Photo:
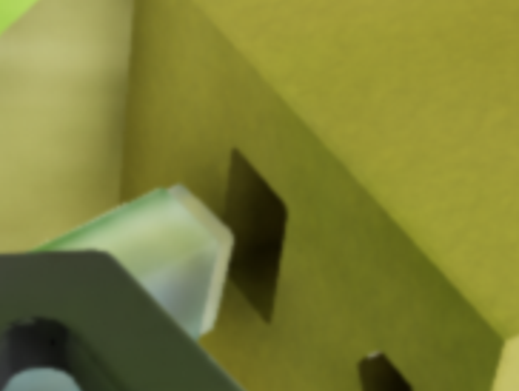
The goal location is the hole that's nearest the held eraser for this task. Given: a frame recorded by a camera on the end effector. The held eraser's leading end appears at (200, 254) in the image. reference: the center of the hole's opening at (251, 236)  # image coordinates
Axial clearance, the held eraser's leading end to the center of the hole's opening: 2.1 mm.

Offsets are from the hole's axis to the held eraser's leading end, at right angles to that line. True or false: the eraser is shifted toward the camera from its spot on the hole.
False
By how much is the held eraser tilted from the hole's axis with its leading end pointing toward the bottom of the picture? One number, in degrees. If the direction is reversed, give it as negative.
-6
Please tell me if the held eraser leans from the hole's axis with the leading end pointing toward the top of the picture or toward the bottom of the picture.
up
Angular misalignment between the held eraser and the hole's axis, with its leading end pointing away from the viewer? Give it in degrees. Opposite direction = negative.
7
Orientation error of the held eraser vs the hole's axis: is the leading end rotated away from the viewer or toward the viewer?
away
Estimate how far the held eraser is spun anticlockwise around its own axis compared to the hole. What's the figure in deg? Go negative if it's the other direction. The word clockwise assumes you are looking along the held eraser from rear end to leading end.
-4
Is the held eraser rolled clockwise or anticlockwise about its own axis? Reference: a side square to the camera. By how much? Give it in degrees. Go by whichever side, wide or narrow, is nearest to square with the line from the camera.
33 degrees anticlockwise
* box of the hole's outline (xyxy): [217, 143, 288, 328]
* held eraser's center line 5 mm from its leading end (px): (163, 273)
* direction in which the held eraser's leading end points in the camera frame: [0.79, -0.38, 0.49]
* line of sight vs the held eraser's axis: 59 degrees
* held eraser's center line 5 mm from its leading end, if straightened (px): (159, 269)
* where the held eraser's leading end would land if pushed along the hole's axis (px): (217, 248)
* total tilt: 9 degrees
